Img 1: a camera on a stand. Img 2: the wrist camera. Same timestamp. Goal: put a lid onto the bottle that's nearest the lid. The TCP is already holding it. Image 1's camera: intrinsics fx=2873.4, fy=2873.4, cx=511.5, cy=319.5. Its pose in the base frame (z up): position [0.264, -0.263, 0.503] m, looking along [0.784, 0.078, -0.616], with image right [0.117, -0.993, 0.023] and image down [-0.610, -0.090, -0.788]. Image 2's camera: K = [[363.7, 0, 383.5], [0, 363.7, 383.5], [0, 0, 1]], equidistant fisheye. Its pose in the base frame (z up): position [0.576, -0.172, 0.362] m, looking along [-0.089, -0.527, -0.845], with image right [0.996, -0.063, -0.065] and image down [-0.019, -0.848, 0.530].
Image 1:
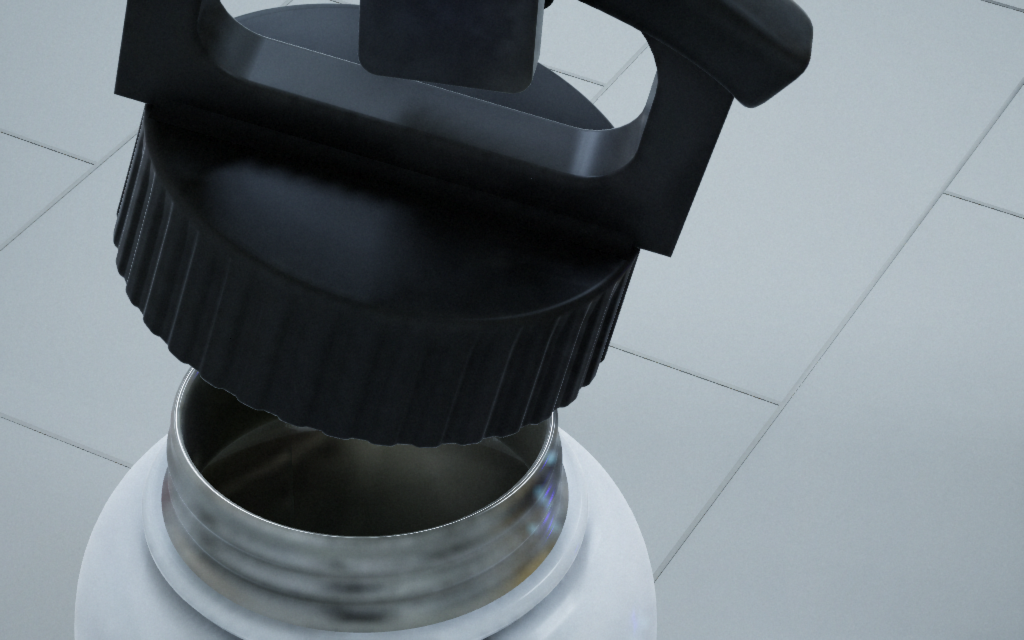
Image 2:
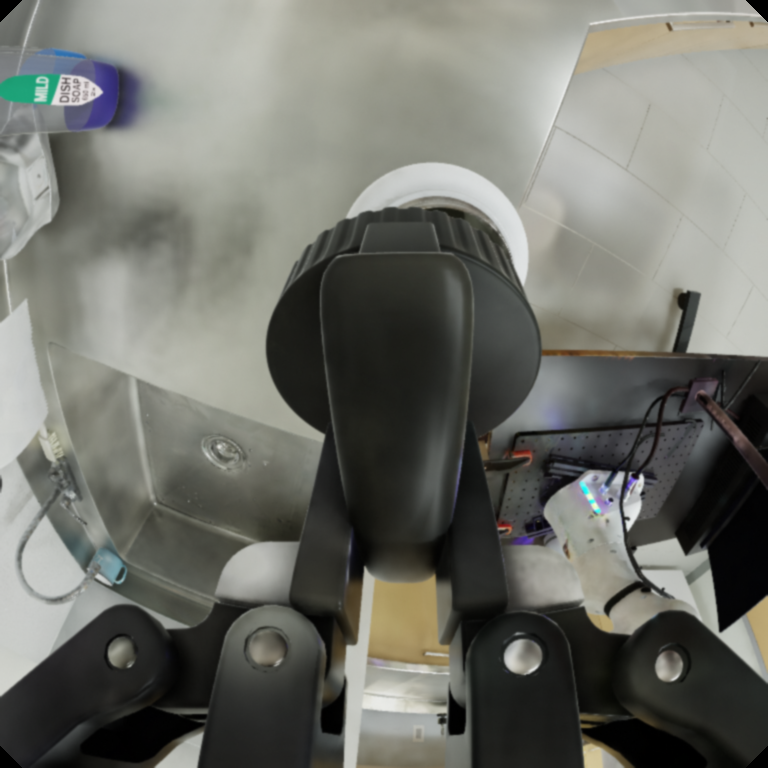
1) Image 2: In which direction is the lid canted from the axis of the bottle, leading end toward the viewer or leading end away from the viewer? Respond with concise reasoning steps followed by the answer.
If it were straight, the lid would be seen about 22° from end-on
It's seen about 35° from end-on
Its back end leans 35 - 22 = 13° away from the viewer, so its leading end points toward the viewer
Final answer: Toward
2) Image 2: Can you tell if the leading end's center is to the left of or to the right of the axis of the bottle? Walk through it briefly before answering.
Leading end at (403, 323), bottle at (440, 280)
Gap along the axis ≈ 35.3 mm
Pushed straight on, it lands at (405, 287)
Its miss has a component of 35.9 px to the left
Scale that way ≈ 2.69 px/mm
Offset = 35.9 / 2.69 = 13.3 mm
Final answer: Left
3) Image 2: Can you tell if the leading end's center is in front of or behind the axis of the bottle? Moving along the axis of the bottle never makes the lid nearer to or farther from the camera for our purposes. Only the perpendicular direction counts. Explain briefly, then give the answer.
Image 2: leading end at (403, 323), bottle at (440, 280)
Image 1: leading end at (364, 274), bottle at (365, 410)
Let g be the gap along the axis, d the offset away from image 2's camera, and s the offset to the right in image 2
s ≈ -13.3 mm
In image 2 it looks 8.8 mm out along the axis: 0.28 g + 0.94 d + 0.17 s = 8.8
In image 1 it looks 18.5 mm out along the axis: 0.77 g - 0.05 d + 0.64 s = 18.5
Solving: g = 35.2 mm, d = 1.3 mm
Final answer: Behind
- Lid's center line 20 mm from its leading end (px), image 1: (397, 159)
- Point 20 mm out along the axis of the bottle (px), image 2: (445, 297)
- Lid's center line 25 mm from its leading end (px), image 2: (402, 385)
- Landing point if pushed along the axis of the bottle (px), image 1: (366, 470)
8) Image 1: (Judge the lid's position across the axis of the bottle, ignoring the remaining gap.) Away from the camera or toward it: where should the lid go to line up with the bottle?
Away from it
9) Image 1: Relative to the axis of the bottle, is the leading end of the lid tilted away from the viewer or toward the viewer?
Away
